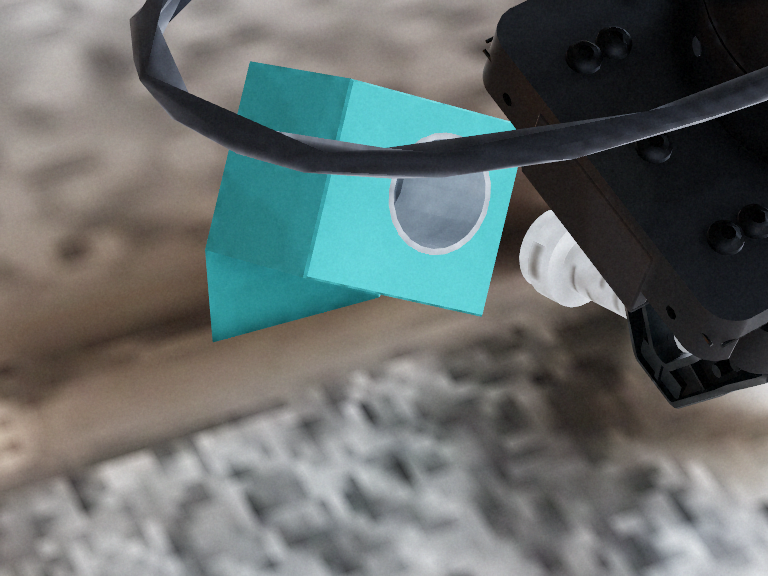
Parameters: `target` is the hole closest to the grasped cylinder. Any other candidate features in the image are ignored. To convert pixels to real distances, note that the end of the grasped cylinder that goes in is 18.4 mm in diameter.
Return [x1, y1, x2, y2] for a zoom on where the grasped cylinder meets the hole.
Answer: [420, 70, 760, 410]
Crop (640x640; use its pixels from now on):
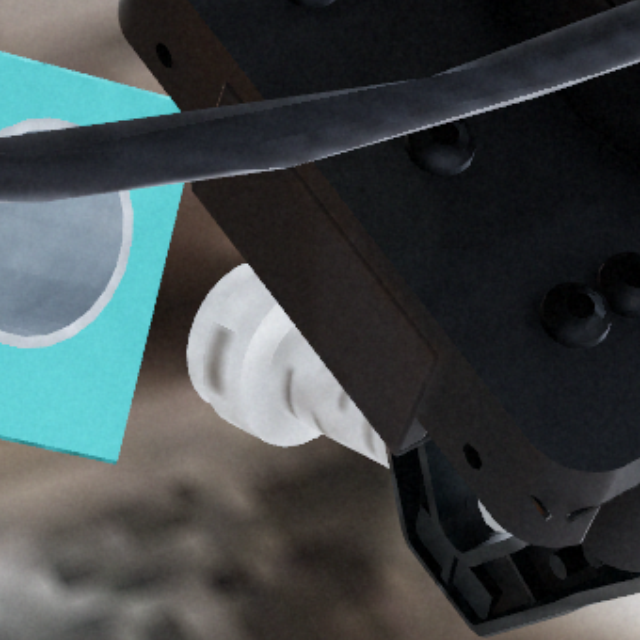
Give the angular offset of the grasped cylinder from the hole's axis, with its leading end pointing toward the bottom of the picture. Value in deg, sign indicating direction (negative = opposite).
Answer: -10
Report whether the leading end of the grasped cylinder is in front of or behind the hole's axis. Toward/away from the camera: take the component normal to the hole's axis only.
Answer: behind
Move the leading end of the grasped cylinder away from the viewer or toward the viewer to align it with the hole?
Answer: toward
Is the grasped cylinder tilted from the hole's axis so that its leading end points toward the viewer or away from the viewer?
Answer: toward
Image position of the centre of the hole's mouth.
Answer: [38, 233]
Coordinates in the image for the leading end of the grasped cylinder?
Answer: [245, 332]
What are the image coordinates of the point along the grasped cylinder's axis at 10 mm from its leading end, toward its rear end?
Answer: [306, 363]
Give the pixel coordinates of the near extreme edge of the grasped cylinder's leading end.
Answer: [189, 322]
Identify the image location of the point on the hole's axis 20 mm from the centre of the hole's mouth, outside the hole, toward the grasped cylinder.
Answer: [142, 256]
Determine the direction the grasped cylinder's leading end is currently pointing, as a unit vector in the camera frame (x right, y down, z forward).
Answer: [-0.61, -0.34, 0.72]
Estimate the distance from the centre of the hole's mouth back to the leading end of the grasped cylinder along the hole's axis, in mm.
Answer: 33.3
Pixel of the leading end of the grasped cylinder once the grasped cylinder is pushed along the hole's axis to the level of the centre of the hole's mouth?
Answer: [67, 290]
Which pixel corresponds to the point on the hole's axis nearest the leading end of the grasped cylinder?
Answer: [215, 272]
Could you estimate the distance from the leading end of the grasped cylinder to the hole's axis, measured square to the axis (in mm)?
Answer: 7.9
